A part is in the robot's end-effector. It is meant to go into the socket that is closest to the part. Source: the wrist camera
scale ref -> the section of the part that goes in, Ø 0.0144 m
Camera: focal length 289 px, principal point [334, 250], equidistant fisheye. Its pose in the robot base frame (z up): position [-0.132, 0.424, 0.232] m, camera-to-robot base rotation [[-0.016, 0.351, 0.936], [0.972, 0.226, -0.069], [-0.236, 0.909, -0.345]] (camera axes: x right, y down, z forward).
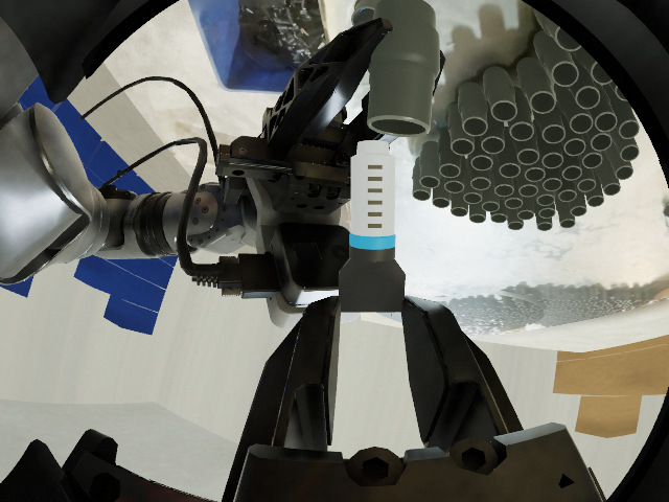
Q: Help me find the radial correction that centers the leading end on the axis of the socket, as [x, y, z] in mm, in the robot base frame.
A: [-0.7, 7.8, -0.6]

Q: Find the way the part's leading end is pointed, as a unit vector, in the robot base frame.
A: [-0.55, -0.21, -0.81]

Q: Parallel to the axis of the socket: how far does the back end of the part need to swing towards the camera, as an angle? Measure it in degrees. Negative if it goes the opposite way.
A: +5

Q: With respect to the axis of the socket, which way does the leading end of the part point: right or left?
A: left

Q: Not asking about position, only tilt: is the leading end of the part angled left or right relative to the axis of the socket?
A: left

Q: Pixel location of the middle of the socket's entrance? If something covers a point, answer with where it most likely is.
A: [398, 128]

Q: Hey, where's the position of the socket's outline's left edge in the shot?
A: [370, 125]

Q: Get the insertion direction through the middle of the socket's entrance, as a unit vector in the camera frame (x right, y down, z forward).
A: [0.10, -0.98, -0.15]

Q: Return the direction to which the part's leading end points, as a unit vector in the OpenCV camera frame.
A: [-0.01, -0.98, -0.22]

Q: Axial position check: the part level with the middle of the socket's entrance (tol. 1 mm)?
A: no

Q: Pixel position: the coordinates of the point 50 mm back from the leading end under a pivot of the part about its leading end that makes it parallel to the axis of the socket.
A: [356, 291]

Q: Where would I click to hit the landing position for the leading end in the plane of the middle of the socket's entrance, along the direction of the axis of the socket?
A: [374, 126]
